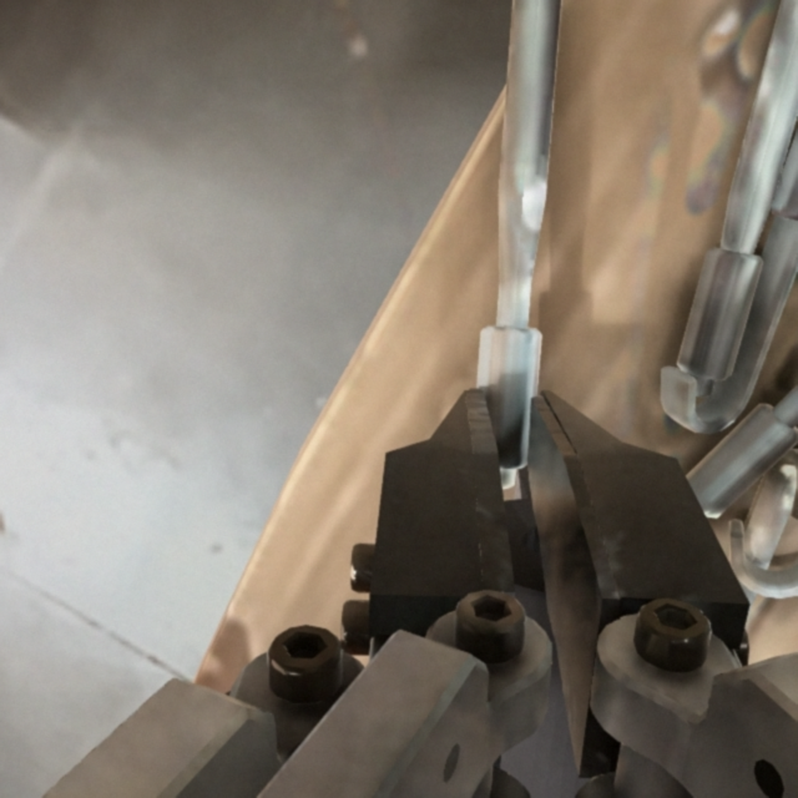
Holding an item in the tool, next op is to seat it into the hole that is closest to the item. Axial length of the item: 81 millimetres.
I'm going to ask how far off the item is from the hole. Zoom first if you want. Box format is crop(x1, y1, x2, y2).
crop(320, 220, 660, 560)
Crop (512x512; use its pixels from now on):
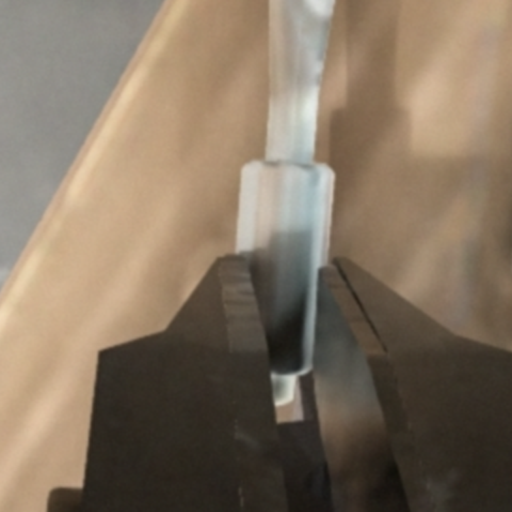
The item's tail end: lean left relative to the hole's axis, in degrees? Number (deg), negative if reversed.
1
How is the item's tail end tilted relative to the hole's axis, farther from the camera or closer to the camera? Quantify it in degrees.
farther, 9°
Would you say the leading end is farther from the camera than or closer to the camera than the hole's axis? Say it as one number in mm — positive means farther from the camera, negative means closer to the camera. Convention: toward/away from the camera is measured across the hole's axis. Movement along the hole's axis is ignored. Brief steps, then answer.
Leading end at (270, 402), hole at (362, 485)
Gap along the axis ≈ 5.8 mm
Pushed straight in, it lands at (264, 456)
Its miss has a component of 16.5 px farther from the camera
Scale that way ≈ 4.46 px/mm
Offset = 16.5 / 4.46 = 3.7 mm
Answer: 3.7
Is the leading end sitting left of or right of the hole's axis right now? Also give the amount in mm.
left, 9.6 mm
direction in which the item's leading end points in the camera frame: [-0.06, 0.99, 0.15]
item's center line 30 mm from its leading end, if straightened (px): (300, 98)
